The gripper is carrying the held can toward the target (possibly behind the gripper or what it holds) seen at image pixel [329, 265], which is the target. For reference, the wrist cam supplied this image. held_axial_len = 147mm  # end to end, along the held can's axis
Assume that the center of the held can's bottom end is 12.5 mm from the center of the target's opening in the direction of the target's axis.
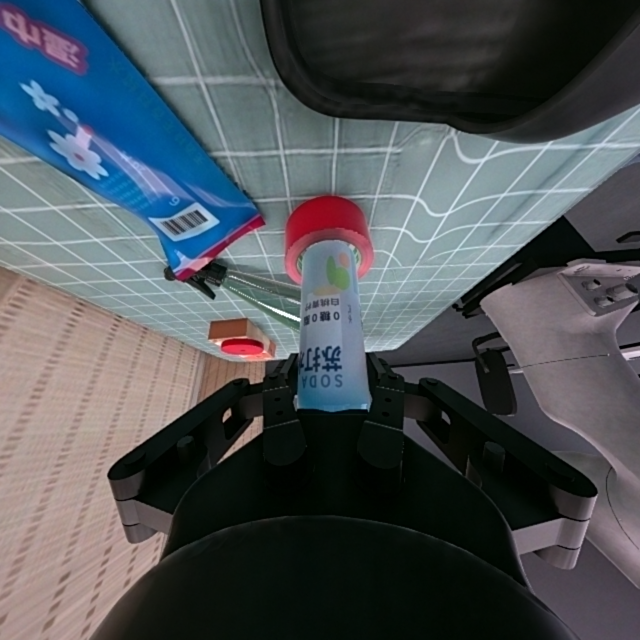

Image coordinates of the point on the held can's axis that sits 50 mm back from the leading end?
[330, 301]
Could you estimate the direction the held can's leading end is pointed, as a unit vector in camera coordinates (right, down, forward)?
[-0.01, -0.92, 0.38]
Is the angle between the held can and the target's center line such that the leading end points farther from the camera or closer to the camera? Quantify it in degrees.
closer, 1°
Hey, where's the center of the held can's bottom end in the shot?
[328, 256]
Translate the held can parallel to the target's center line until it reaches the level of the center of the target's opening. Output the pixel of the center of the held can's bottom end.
[327, 246]
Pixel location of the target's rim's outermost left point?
[297, 269]
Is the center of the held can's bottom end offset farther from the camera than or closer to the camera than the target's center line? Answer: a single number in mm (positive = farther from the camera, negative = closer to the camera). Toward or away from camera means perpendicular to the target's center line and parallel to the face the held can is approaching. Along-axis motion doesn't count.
-28.6
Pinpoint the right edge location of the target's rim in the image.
[361, 261]
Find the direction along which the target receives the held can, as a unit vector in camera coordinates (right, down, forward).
[-0.07, -0.91, 0.41]
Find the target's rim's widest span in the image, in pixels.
65 px
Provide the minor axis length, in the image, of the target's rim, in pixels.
43 px
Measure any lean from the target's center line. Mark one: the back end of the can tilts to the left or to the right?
left
